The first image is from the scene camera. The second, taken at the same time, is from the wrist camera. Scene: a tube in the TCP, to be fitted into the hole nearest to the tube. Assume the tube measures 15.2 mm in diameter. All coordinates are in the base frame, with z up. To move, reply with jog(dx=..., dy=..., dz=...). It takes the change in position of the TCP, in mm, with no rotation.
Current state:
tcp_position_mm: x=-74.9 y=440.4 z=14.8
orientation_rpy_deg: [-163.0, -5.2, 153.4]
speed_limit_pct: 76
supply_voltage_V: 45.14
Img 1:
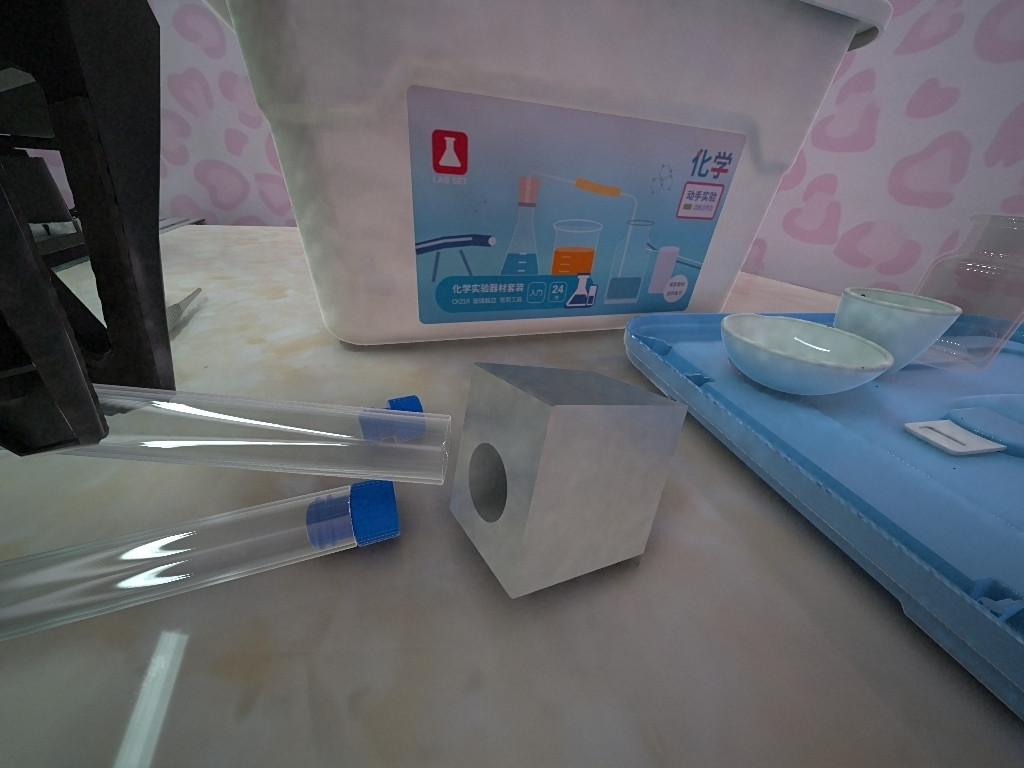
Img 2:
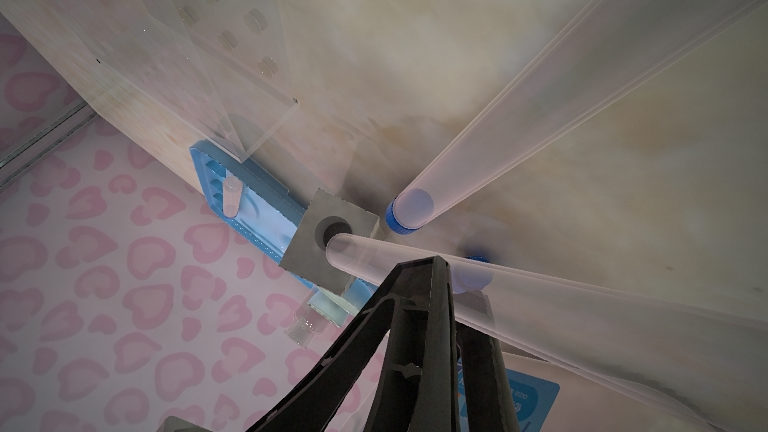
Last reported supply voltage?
45.14 V
